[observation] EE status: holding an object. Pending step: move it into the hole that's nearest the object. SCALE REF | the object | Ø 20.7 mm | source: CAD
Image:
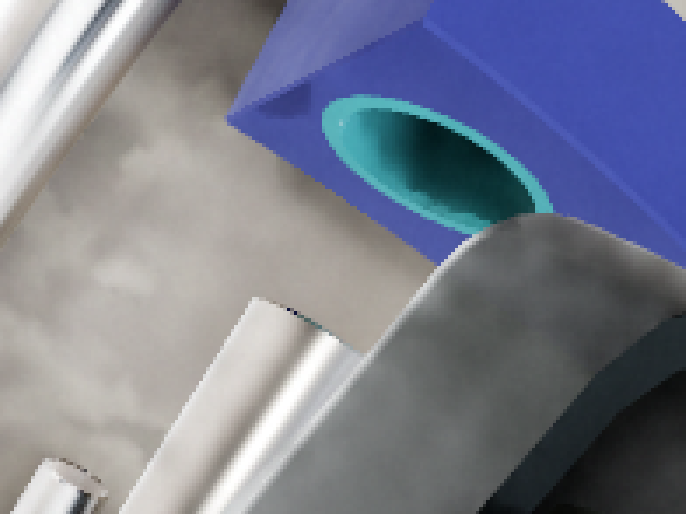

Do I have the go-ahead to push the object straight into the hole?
Not yet. Swing the object's back end 7° right and 6° towards the camera, pivoting on its leading end. Then push it straight in.
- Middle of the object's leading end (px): (341, 355)
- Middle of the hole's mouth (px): (437, 172)
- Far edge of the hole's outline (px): (420, 207)
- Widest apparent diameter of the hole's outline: 215 px
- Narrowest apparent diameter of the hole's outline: 83 px
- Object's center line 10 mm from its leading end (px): (286, 435)
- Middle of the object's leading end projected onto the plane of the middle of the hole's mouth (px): (433, 168)
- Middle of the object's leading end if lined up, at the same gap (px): (345, 359)
